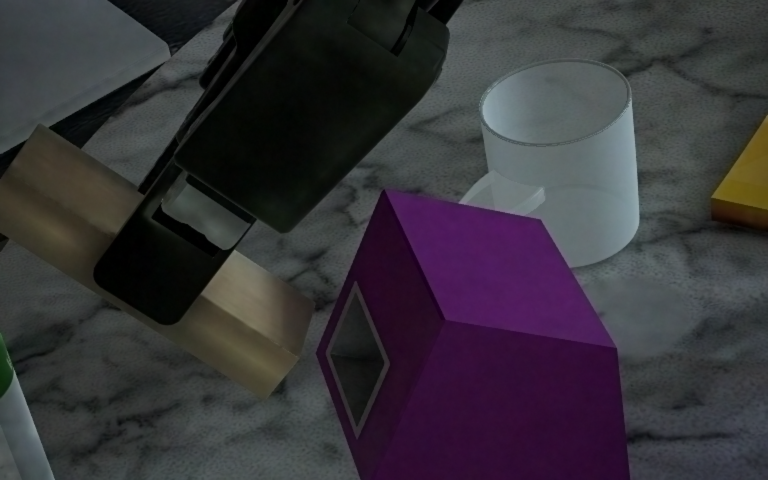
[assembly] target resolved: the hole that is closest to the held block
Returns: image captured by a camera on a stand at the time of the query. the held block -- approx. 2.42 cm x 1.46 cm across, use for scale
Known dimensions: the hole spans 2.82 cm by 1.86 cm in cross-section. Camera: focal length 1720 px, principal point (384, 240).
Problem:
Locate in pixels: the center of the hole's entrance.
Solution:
(356, 358)

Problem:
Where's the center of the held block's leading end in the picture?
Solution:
(291, 351)

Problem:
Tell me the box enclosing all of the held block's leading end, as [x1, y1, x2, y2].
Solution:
[264, 302, 316, 401]

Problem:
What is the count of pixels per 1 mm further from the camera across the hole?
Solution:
1.7

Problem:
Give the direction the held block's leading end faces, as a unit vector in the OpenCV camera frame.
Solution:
[0.82, 0.54, 0.19]

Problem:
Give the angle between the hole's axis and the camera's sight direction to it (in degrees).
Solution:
68 deg

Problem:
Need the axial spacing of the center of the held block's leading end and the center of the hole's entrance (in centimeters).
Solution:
1.63 cm

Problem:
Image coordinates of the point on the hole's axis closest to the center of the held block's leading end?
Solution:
(290, 348)

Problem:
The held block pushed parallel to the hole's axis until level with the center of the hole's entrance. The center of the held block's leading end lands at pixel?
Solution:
(356, 360)

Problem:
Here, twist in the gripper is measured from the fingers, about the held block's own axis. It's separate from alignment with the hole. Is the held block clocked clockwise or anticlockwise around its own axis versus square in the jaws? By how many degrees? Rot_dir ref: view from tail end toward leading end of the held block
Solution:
clockwise, 6 deg

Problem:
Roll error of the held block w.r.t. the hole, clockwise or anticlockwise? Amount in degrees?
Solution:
clockwise, 5 deg

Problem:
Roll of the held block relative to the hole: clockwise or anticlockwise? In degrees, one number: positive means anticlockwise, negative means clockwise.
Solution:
-5

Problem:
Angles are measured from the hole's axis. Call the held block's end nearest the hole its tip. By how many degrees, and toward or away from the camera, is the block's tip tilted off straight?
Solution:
9 degrees, toward the camera.

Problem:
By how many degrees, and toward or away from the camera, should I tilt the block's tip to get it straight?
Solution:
9 degrees, away from the camera.

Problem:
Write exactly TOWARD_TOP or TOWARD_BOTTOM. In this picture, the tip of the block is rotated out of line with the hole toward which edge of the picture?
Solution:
TOWARD_BOTTOM

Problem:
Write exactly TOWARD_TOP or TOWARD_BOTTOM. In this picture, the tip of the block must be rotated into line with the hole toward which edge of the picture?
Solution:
TOWARD_TOP

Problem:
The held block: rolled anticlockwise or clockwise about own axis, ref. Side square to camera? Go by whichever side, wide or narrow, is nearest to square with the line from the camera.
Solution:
clockwise
